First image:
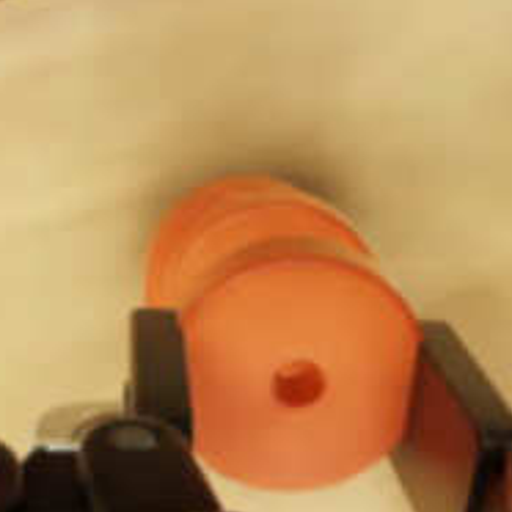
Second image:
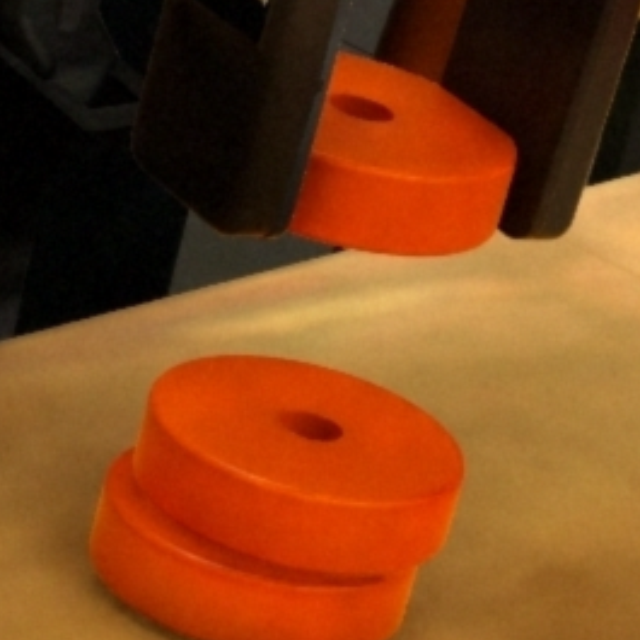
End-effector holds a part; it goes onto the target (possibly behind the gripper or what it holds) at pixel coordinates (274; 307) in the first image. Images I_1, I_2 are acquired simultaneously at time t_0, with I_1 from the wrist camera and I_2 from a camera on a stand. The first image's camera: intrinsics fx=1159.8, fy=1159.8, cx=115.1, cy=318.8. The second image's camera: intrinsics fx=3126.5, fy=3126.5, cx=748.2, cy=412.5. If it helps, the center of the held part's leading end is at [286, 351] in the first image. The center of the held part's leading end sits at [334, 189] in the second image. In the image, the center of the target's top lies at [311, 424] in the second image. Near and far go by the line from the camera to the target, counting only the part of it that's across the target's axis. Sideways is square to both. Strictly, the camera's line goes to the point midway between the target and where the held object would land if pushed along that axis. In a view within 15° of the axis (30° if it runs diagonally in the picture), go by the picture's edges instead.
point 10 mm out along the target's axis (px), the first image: [283, 329]
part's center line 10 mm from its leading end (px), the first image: [296, 381]
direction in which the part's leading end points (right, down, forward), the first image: [0.00, -0.39, 0.92]
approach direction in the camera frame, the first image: [-0.01, -0.38, 0.92]
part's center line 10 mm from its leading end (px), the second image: [357, 107]
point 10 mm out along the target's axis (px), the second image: [332, 346]
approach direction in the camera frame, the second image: [-0.29, 0.89, 0.36]
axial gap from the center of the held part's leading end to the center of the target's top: 27.6 mm
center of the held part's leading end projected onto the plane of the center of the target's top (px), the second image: [275, 409]
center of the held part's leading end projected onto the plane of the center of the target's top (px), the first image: [263, 285]

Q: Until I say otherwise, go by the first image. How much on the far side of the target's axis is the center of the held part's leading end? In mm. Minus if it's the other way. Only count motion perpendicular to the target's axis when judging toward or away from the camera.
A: -4.6

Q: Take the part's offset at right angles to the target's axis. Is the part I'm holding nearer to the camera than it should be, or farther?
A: It's nearer than it should be.

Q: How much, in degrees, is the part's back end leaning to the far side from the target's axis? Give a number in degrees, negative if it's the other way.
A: 0.5

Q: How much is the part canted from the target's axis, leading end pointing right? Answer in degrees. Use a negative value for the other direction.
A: 0.5

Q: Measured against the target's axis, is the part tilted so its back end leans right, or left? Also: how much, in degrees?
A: left, 0.5°
